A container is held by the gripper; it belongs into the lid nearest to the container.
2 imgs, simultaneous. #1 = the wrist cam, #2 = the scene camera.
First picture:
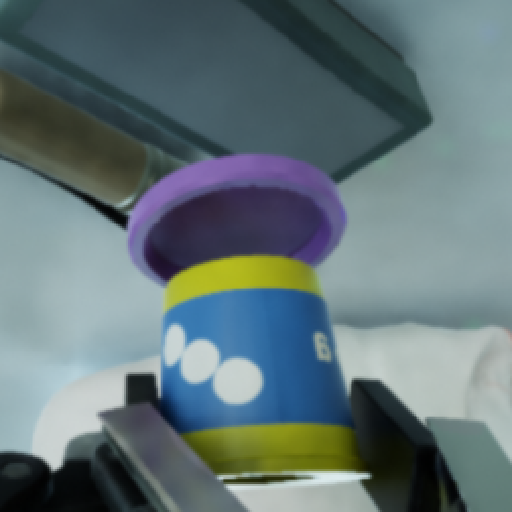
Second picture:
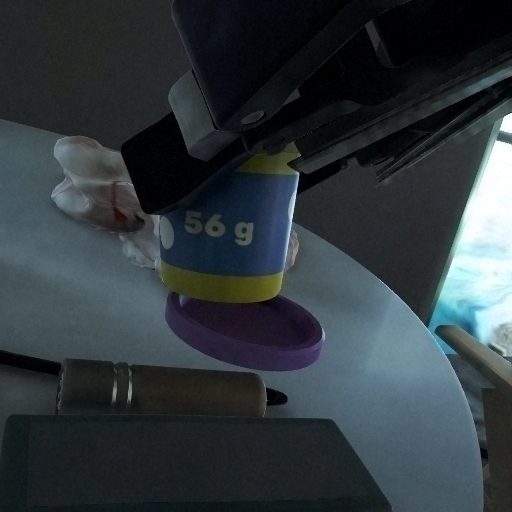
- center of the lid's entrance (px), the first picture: (235, 244)
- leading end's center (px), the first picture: (240, 284)
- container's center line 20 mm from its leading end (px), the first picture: (247, 363)
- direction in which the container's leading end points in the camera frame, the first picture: [-0.03, -0.93, 0.36]
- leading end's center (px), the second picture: (221, 286)
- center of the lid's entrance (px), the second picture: (248, 311)
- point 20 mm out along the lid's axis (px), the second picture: (264, 252)
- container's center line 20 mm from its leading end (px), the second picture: (227, 223)
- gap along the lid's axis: 4.8 mm
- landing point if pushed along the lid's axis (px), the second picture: (217, 299)
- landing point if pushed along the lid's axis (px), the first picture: (238, 267)
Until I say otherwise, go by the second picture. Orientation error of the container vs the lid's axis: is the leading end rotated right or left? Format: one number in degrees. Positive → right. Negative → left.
8.8
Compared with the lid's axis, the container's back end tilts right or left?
left
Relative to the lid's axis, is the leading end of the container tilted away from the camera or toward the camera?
toward
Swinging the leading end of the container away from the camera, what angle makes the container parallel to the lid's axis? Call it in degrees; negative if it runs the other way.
4.9
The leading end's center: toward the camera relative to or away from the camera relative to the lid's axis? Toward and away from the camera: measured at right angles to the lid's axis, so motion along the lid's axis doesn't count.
away
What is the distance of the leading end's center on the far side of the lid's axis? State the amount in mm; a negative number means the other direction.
3.4
